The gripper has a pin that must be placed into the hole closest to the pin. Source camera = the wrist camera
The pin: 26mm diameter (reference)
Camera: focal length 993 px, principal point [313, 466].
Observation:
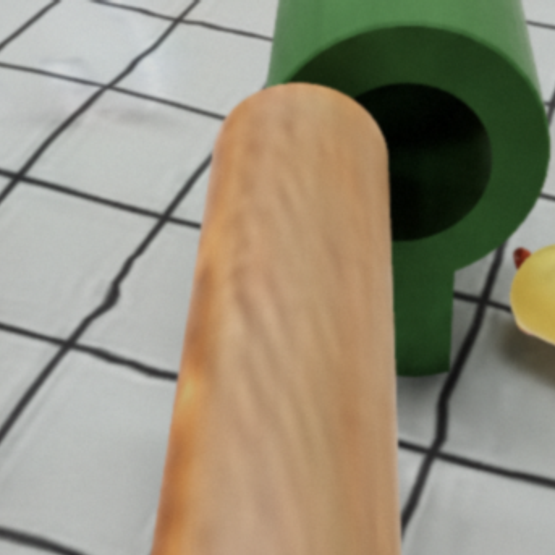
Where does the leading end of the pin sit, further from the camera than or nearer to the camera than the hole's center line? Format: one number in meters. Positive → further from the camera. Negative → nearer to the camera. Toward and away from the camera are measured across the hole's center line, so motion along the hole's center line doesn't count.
-0.0097
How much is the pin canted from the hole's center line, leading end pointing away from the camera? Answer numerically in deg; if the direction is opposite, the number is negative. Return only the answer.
-2
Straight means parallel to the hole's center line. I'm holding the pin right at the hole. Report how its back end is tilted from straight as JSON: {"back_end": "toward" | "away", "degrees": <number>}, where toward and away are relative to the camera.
{"back_end": "away", "degrees": 2}
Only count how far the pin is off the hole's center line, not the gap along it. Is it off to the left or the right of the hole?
left
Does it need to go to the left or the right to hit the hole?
right
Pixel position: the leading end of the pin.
[300, 160]
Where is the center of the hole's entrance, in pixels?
[402, 167]
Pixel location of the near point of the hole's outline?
[407, 82]
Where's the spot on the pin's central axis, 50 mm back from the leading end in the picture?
[286, 405]
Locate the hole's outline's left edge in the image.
[313, 166]
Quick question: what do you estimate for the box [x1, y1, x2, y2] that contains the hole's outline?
[313, 83, 492, 241]
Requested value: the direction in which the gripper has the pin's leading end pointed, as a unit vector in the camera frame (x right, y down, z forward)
[0.03, -0.77, 0.64]
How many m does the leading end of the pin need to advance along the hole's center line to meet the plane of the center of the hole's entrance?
0.0140 m
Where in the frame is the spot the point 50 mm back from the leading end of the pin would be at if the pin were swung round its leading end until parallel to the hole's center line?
[279, 396]
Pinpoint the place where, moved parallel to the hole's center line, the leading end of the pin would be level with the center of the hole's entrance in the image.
[304, 111]
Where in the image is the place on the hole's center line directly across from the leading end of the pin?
[403, 216]
